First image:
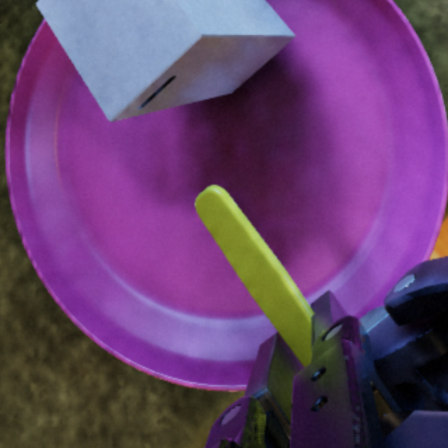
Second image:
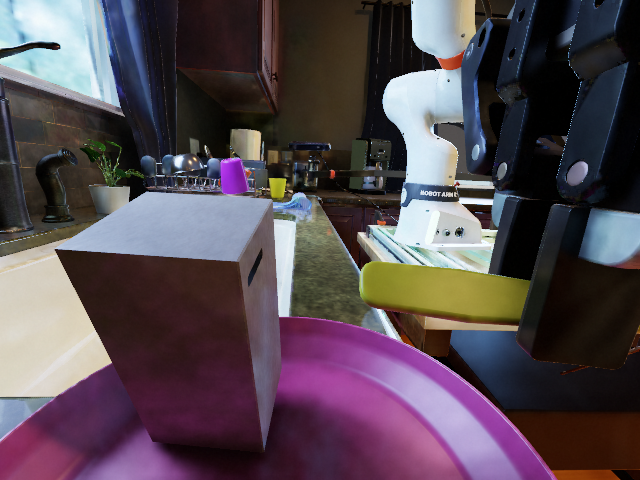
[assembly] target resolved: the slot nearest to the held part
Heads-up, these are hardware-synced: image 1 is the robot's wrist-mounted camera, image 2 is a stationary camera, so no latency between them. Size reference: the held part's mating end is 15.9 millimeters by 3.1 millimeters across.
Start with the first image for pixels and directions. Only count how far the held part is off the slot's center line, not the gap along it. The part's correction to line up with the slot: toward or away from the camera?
Toward
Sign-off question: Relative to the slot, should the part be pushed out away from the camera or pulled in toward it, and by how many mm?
In toward the camera, 2 mm
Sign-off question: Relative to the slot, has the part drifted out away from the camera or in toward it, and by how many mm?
Out away from the camera, 2 mm
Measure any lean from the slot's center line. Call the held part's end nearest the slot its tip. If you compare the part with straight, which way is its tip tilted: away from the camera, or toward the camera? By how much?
Toward the camera, 3.6 degrees
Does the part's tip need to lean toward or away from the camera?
It needs to lean away from the camera.
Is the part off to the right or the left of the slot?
It's off to the left.
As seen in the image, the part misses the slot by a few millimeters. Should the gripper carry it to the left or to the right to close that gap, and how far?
To the right, 5 mm
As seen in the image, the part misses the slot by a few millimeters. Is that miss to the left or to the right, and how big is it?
To the left, 5 mm
